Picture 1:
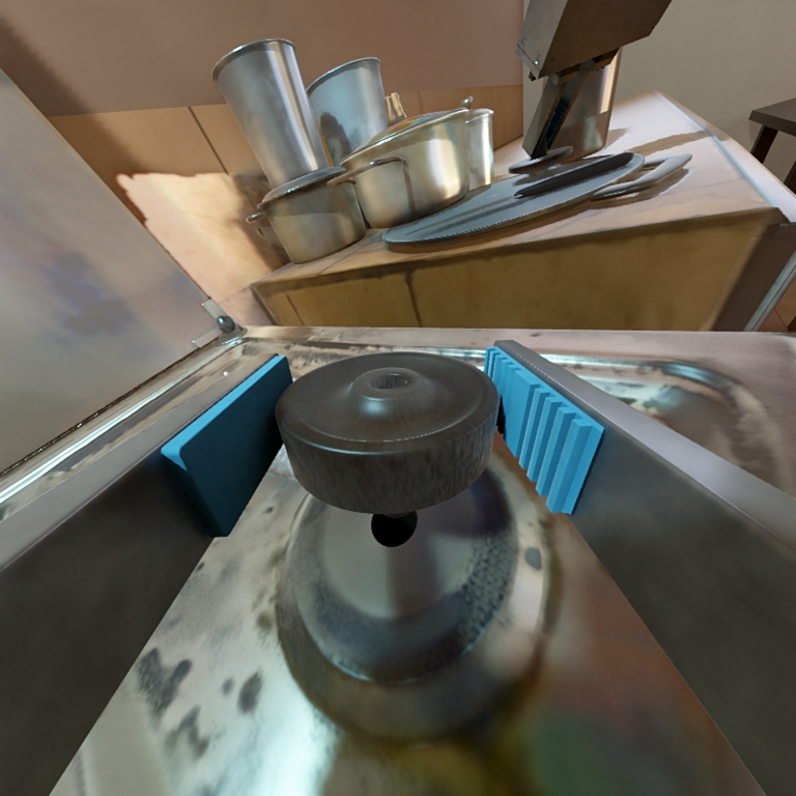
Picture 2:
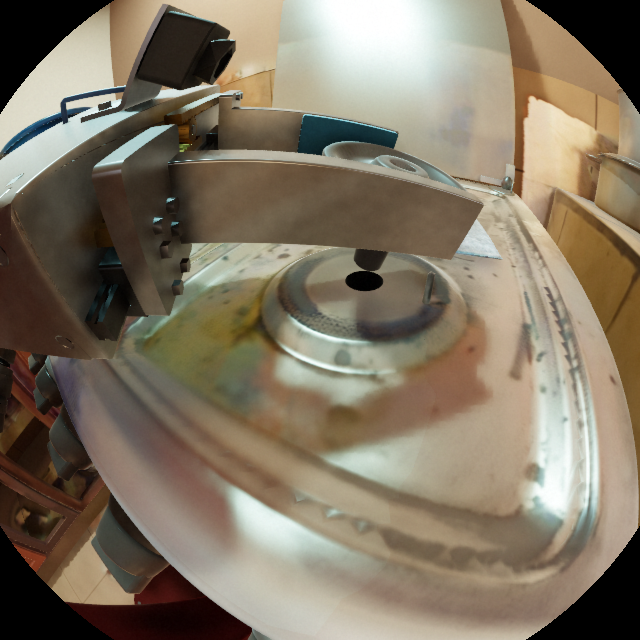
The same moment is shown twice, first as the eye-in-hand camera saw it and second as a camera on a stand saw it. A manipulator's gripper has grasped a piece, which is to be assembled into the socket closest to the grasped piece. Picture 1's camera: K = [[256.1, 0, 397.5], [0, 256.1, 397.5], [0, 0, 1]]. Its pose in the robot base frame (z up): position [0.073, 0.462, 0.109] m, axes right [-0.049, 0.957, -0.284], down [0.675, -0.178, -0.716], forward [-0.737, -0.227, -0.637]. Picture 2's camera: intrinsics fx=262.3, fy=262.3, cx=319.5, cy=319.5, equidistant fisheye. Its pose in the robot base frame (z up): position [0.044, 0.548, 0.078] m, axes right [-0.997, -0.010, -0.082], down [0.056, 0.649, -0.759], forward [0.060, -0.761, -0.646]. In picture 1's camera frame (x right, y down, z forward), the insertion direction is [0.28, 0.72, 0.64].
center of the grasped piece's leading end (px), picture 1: (396, 503)
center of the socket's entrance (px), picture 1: (393, 520)
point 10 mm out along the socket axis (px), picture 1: (386, 510)
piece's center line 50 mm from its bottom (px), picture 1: (388, 391)
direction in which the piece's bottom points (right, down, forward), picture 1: [0.05, 0.88, 0.47]
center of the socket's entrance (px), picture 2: (364, 280)
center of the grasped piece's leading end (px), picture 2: (367, 262)
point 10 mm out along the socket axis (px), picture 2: (364, 264)
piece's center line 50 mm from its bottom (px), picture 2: (400, 172)
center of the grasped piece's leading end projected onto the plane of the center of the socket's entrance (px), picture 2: (366, 285)
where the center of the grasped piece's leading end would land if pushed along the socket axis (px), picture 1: (405, 518)
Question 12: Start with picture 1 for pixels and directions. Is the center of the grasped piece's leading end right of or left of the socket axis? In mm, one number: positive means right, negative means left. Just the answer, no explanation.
+5.5
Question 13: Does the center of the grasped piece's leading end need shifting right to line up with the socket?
no
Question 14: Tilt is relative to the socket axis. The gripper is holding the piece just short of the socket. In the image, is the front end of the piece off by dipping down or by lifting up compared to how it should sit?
down
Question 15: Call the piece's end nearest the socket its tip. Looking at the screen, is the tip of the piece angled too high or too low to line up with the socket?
Too low
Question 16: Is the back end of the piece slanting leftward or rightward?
It slants rightward.
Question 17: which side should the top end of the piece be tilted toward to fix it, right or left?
left
